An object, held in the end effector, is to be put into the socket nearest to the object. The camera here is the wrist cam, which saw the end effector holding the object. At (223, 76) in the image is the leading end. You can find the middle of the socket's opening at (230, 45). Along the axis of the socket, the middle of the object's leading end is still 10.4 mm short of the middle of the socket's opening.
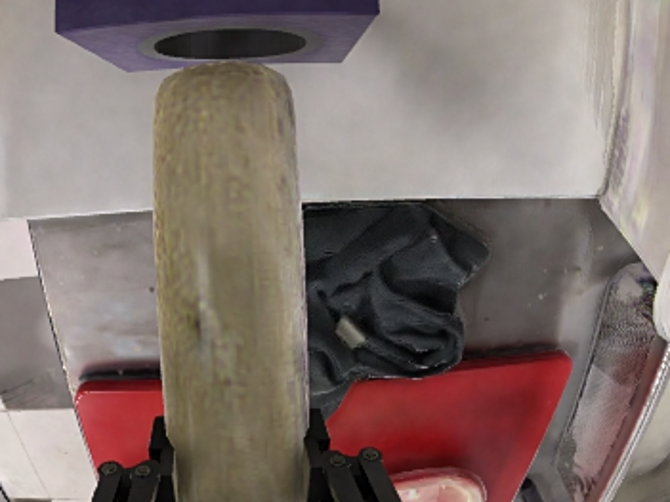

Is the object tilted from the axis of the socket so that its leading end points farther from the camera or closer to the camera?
Farther
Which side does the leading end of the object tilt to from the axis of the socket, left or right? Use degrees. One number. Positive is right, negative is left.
0
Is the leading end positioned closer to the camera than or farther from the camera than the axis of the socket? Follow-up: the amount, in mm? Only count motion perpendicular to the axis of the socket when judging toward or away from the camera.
Can't tell exactly from this view: probably between 3.0 mm closer and 10.0 mm farther. A closer look or another angle would help.
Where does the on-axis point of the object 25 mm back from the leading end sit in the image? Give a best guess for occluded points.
(226, 149)
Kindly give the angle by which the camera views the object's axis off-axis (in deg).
68
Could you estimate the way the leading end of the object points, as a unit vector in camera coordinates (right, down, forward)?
[-0.04, -1.00, 0.00]
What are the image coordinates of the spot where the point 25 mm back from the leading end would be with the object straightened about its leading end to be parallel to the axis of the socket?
(225, 151)
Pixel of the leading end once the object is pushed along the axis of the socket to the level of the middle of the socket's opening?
(222, 46)
